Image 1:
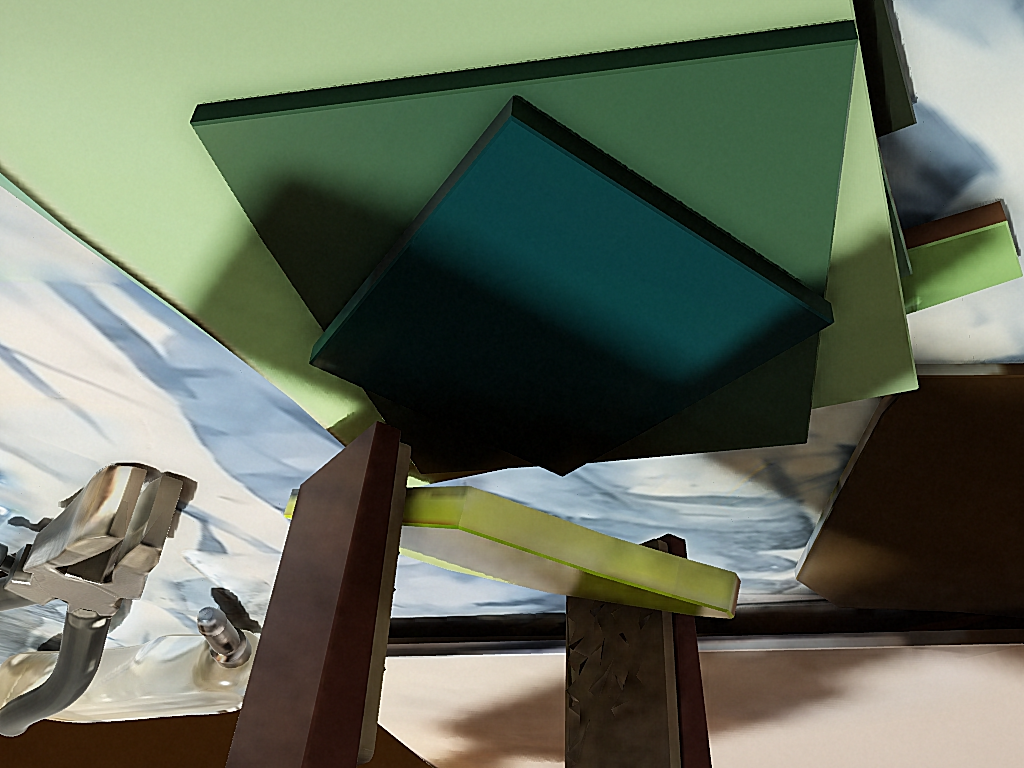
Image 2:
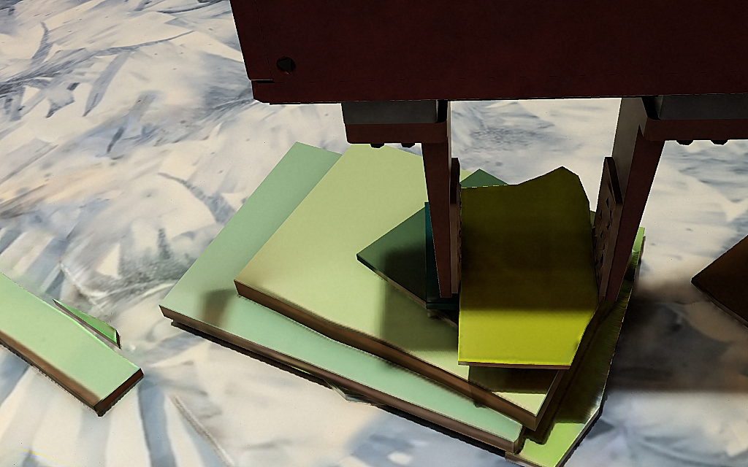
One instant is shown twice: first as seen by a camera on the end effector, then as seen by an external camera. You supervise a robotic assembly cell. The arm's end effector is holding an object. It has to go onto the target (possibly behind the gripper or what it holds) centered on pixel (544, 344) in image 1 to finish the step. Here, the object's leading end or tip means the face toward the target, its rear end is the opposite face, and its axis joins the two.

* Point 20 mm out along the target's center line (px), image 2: [490, 208]
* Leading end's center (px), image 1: [502, 532]

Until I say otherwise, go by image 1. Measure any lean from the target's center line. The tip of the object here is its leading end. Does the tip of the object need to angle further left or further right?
Further left
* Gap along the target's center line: 16.0 mm

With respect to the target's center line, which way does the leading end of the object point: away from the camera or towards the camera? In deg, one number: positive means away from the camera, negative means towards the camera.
-18
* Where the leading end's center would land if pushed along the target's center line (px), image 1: [509, 439]
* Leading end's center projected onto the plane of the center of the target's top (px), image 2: [524, 296]
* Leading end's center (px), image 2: [525, 264]
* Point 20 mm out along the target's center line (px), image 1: [537, 474]
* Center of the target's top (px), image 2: [490, 249]

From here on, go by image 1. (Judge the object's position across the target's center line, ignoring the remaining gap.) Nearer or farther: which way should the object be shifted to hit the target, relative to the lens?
Nearer

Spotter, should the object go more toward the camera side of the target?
Yes

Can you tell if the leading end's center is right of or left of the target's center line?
Left

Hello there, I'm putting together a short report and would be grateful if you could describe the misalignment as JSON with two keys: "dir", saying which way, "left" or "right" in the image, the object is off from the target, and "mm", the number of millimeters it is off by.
{"dir": "left", "mm": 4.1}
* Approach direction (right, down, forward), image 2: [0.11, 0.72, 0.68]
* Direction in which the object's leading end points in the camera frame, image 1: [0.26, -0.93, 0.28]

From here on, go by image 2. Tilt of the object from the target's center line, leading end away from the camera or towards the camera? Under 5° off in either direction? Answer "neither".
Away

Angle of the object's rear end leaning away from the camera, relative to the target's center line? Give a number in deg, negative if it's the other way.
-21
